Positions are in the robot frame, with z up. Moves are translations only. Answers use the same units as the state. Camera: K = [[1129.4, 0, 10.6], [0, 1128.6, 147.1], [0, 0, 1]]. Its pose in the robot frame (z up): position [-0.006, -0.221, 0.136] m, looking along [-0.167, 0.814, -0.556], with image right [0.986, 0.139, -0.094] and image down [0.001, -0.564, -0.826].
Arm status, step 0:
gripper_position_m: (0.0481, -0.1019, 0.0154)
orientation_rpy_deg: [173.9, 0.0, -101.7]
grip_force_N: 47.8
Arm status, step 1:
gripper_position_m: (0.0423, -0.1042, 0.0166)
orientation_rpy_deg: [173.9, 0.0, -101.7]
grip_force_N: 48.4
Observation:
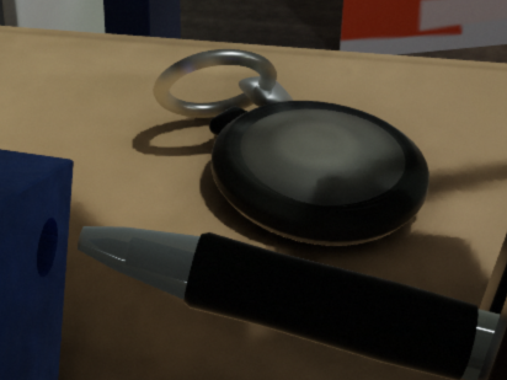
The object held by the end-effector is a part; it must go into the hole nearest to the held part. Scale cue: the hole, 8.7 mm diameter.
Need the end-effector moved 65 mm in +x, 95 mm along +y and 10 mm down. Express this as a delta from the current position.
(0.0650, 0.0950, -0.0100)
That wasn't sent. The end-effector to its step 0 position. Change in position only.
(0.0058, 0.0023, -0.0012)
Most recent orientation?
[173.9, 0.0, -101.7]
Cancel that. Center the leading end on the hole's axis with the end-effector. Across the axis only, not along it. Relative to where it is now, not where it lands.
(-0.0016, -0.0069, 0.0032)
